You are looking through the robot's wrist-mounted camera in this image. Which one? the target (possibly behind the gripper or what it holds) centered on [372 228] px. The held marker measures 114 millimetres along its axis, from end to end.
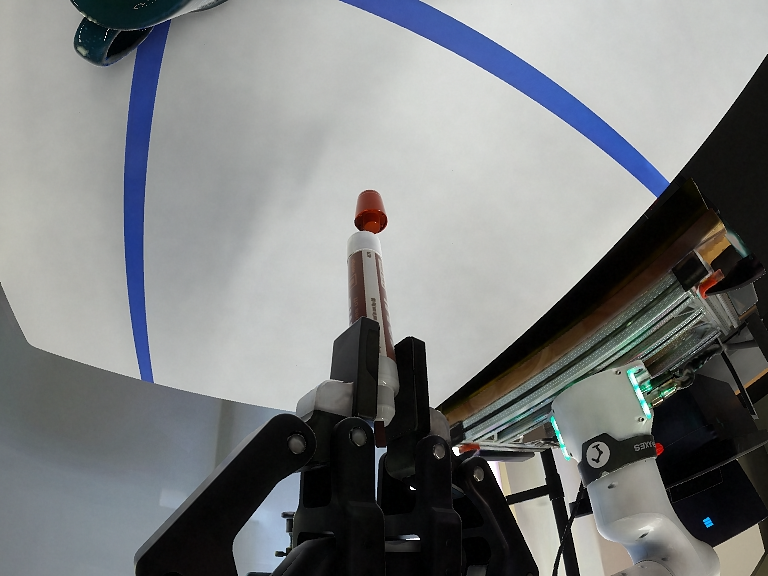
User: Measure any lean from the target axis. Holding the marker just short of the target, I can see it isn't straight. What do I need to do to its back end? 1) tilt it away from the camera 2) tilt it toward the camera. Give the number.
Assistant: 1
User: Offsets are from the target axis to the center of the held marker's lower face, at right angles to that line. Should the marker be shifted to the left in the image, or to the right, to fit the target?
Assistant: It should be shifted to the right.
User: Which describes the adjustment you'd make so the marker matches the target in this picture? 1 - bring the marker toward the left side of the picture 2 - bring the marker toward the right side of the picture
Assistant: 2
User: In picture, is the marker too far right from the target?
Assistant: No
